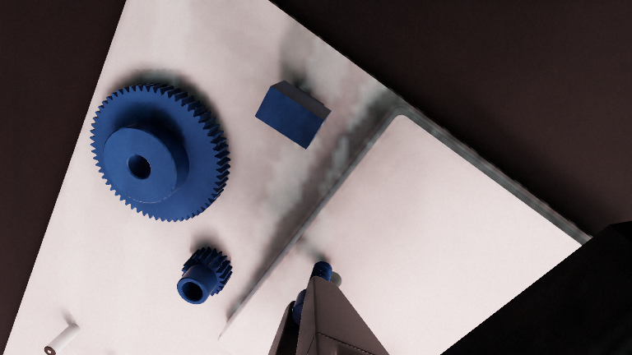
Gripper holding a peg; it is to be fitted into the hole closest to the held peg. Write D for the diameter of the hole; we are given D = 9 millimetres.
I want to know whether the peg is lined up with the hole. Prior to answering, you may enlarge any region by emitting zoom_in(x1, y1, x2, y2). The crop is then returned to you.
zoom_in(280, 220, 380, 320)
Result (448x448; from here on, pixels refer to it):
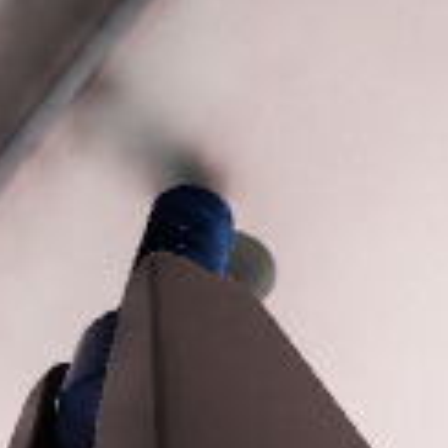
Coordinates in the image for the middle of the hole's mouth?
(229, 269)
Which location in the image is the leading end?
(192, 218)
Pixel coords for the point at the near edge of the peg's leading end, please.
(201, 183)
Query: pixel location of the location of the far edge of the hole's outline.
(220, 304)
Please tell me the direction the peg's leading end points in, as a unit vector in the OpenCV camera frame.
[0.19, -0.37, 0.91]
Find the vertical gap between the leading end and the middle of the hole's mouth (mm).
3
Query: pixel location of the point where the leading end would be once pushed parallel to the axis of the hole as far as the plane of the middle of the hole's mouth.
(197, 200)
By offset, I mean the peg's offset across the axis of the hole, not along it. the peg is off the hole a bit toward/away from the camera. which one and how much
toward, 7 mm
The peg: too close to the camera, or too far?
Too close
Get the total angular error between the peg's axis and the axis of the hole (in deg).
0
